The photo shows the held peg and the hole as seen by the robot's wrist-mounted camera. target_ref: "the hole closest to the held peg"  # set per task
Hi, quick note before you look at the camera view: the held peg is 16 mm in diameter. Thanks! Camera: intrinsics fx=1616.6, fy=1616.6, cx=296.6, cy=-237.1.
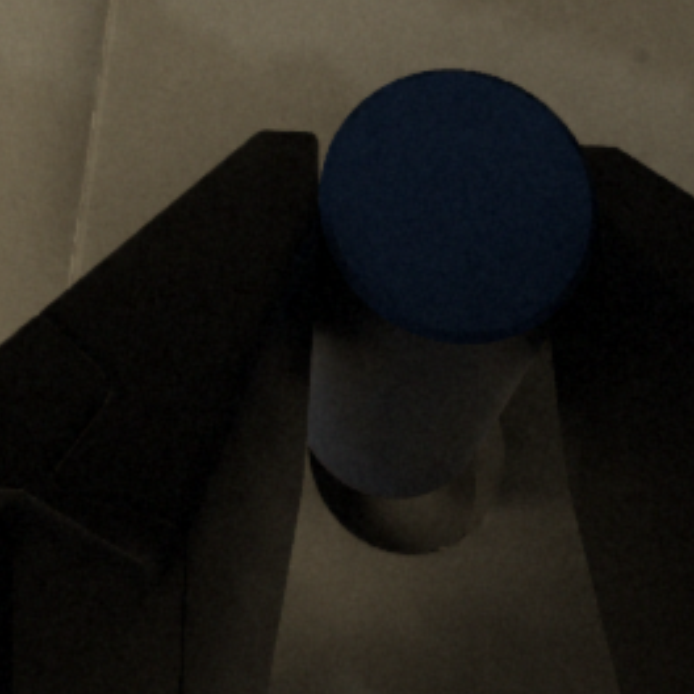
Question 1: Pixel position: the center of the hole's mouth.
x=406, y=445

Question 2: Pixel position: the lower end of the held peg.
x=392, y=394

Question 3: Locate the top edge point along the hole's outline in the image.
x=402, y=344

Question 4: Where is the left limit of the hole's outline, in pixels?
x=308, y=443

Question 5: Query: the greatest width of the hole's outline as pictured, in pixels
208 px

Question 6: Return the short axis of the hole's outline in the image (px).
190 px

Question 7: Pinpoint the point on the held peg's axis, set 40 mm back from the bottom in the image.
x=443, y=245

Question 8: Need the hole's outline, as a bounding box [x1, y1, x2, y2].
[309, 346, 502, 552]

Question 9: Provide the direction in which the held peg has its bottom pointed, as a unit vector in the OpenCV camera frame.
[-0.03, 0.55, 0.83]

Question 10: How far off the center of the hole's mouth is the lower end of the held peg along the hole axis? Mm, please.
Hard to tell from nearly end-on: about 0 to 13 mm. A side view would settle it.

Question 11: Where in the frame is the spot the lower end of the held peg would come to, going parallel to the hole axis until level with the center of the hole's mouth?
x=378, y=420

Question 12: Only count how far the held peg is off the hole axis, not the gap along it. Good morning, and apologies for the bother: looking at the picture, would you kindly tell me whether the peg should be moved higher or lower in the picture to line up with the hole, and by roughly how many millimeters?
Lower, by 2.0 mm

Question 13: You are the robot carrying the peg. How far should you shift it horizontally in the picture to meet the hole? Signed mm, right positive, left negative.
+2.4 mm

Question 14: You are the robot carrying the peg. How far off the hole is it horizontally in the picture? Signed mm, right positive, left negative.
-2.4 mm

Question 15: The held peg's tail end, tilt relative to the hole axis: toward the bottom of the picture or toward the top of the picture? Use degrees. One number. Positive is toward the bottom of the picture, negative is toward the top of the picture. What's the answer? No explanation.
1
